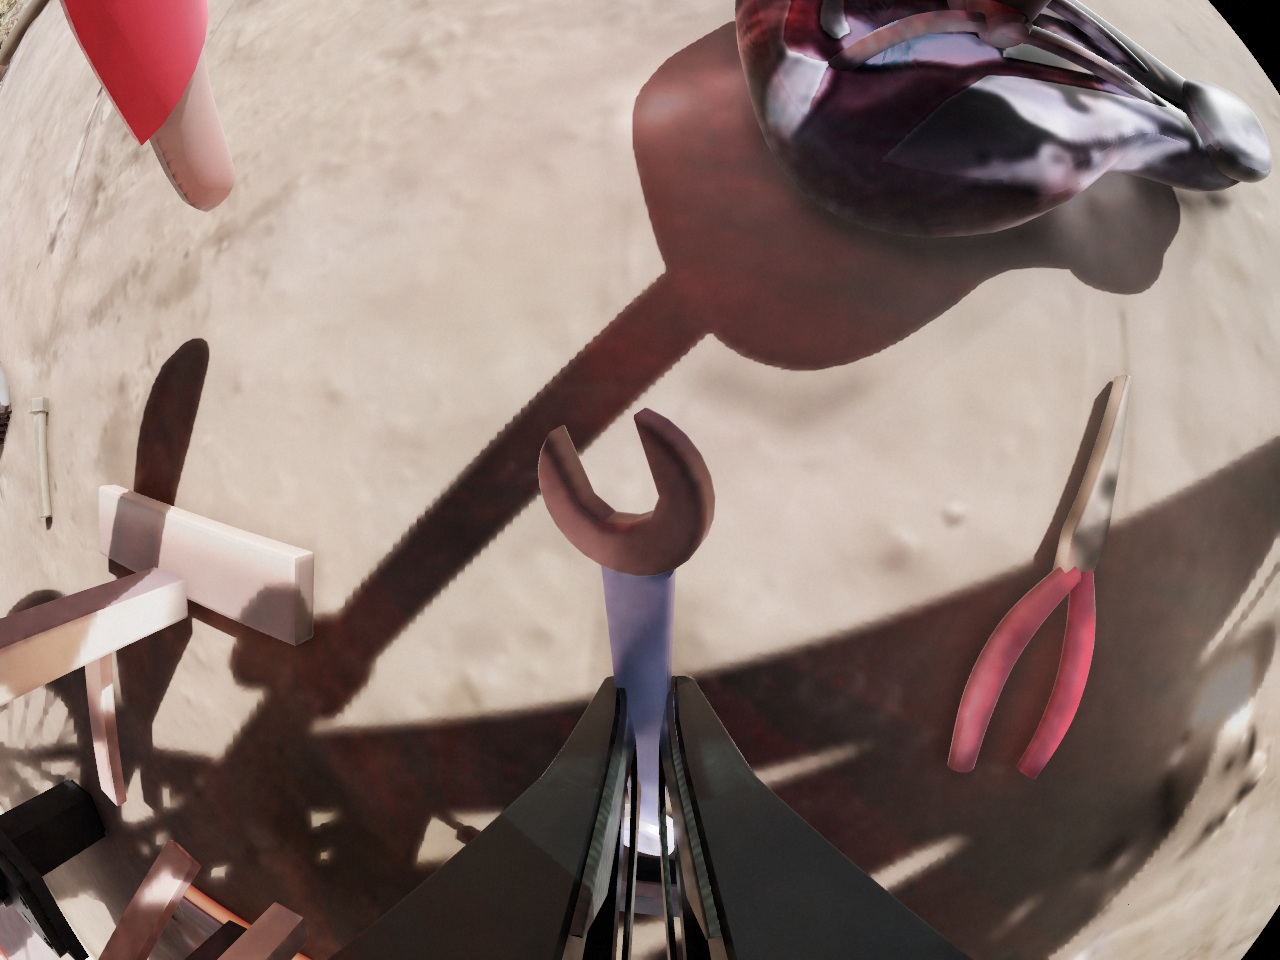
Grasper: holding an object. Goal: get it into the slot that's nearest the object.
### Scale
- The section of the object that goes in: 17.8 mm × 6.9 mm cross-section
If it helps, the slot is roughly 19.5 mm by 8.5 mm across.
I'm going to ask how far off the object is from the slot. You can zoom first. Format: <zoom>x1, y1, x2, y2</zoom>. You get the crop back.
<zoom>560, 680, 780, 900</zoom>
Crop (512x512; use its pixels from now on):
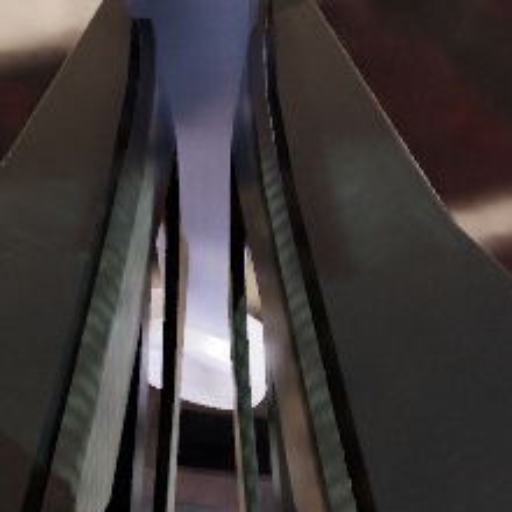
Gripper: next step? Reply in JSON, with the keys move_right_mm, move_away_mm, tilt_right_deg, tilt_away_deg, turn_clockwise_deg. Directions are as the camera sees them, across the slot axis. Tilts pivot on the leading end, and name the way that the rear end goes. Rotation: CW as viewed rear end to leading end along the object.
{"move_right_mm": 4.4, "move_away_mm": 0.7, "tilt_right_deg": 1, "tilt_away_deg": 1, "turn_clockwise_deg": -13}
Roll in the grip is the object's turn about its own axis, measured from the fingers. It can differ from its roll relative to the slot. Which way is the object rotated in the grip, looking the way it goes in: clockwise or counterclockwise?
clockwise
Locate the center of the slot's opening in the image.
(235, 443)
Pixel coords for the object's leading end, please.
(199, 377)
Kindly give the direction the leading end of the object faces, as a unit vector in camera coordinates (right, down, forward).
[0.03, 0.83, 0.55]
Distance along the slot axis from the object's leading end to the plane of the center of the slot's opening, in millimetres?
28.6 mm
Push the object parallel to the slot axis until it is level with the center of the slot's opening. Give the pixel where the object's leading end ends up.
(201, 448)
